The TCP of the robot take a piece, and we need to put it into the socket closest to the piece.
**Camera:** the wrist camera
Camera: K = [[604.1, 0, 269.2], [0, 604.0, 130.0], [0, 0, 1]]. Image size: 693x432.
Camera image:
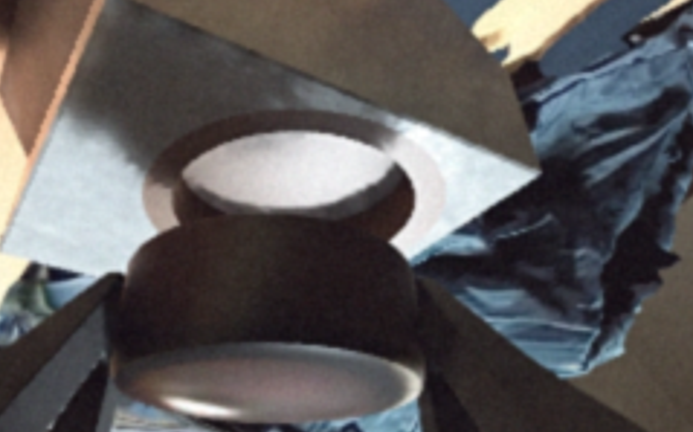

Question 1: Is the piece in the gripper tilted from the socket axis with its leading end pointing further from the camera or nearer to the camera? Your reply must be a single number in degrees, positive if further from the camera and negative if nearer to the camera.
-3

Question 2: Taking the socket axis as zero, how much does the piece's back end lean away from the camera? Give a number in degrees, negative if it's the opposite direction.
3

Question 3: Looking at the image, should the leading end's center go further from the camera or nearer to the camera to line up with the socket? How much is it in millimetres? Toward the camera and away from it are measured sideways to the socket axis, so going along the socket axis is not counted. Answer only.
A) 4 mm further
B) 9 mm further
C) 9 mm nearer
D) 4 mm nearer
B
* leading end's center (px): (269, 280)
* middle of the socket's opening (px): (292, 209)
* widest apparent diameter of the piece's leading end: 285 px
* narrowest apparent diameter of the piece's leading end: 116 px
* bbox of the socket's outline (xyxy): [171, 131, 414, 266]
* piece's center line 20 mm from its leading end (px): (267, 391)
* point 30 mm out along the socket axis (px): (294, 340)
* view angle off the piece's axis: 67°
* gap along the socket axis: 22 mm
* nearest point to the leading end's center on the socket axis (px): (293, 301)
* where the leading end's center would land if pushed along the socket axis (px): (271, 185)
